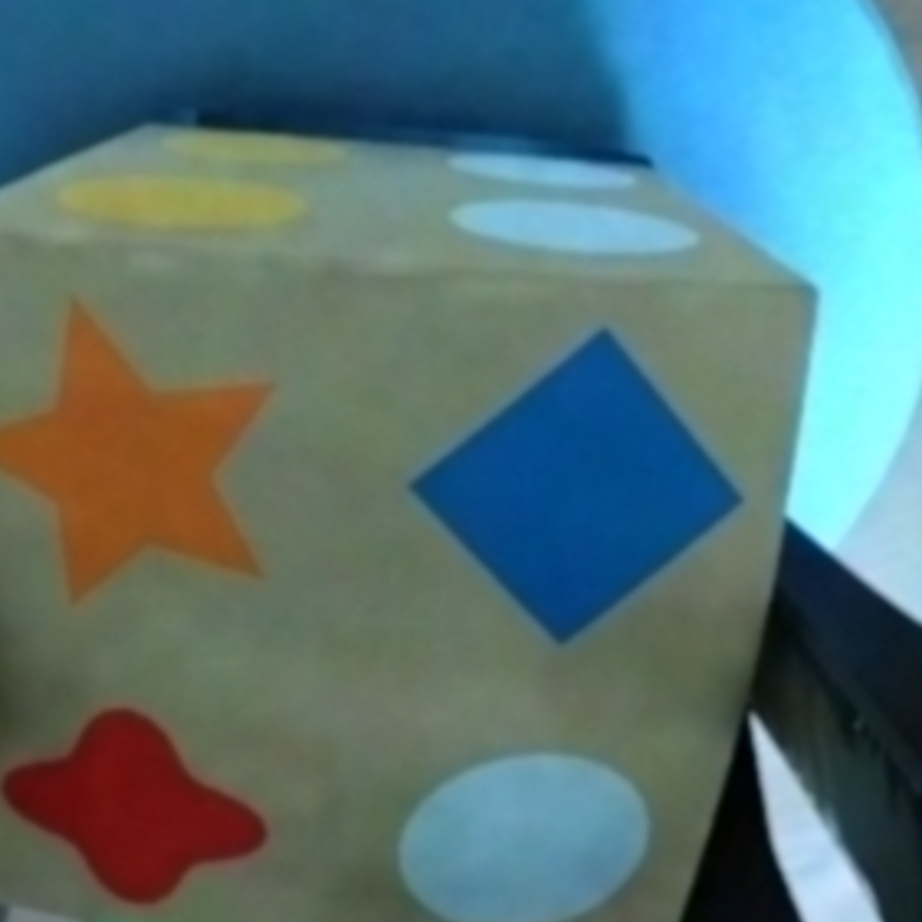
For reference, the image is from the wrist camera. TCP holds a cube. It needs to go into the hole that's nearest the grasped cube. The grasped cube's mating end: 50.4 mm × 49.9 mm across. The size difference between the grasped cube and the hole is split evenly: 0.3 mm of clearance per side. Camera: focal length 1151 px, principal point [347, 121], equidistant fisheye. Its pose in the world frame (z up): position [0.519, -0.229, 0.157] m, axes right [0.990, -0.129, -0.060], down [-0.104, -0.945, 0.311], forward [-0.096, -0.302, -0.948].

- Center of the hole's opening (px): [376, 359]
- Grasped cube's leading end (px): [373, 390]
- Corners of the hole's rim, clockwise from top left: [143, 97], [662, 154], [570, 566], [135, 519]
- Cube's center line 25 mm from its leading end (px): [362, 498]
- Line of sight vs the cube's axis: 20°
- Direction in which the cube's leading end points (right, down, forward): [0.05, -0.11, 0.99]
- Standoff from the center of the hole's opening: 7 mm
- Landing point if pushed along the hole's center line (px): [376, 354]
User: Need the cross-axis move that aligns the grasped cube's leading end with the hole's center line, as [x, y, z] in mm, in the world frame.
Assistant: [0.0, -0.6, 0.0]
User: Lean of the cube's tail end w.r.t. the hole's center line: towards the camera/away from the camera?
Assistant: Towards
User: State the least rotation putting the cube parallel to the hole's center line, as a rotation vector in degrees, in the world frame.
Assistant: [12, -2, 0]
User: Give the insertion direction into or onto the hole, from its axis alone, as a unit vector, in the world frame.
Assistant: [0.00, 0.00, -1.00]
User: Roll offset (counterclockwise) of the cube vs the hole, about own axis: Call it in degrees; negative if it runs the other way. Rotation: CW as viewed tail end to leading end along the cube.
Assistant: 1
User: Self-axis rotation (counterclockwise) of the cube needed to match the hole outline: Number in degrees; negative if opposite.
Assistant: -1
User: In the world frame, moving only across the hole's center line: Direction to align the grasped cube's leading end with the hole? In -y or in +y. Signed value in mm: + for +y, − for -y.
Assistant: -1
